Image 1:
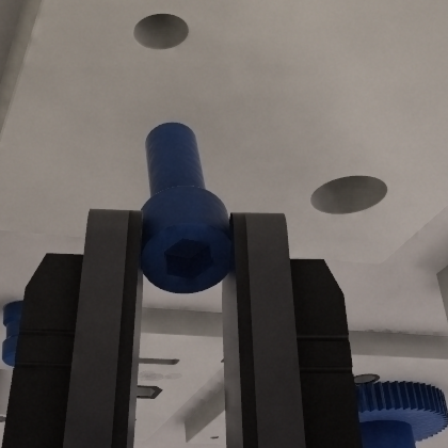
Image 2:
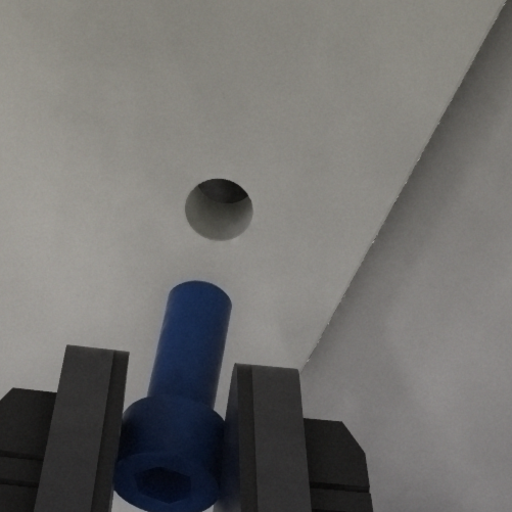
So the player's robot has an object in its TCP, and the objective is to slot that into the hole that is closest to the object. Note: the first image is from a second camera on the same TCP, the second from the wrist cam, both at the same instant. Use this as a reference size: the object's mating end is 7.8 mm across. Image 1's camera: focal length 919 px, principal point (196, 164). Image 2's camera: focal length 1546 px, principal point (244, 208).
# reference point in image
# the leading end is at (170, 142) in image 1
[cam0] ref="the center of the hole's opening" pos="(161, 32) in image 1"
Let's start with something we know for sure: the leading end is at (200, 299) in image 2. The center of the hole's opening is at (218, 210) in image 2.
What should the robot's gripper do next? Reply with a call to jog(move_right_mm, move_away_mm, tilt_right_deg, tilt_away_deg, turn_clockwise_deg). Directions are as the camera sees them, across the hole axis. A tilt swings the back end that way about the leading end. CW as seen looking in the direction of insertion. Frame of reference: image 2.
jog(0.0, -1.7, -1, -22, 0)
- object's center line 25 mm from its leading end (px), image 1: (186, 250)
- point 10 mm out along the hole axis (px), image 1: (164, 81)
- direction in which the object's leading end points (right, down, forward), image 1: [-0.10, -0.58, 0.81]
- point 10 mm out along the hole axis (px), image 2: (212, 242)
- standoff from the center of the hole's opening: 2.28 cm
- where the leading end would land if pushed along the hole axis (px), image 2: (216, 221)
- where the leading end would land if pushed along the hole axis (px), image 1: (161, 26)
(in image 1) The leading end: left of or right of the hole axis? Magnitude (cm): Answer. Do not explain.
right, 0.02 cm
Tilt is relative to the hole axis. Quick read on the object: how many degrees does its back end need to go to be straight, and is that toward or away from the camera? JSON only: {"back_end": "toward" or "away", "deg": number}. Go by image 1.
{"back_end": "away", "deg": 22}
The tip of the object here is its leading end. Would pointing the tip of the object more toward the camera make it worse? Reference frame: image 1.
No
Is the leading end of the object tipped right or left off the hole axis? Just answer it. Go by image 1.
left
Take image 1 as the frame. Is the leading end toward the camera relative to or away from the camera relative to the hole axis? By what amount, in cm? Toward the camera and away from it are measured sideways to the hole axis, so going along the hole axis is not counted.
toward, 0.17 cm
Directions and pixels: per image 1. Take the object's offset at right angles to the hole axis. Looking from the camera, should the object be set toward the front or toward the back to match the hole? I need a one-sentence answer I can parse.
It should be set toward the back.
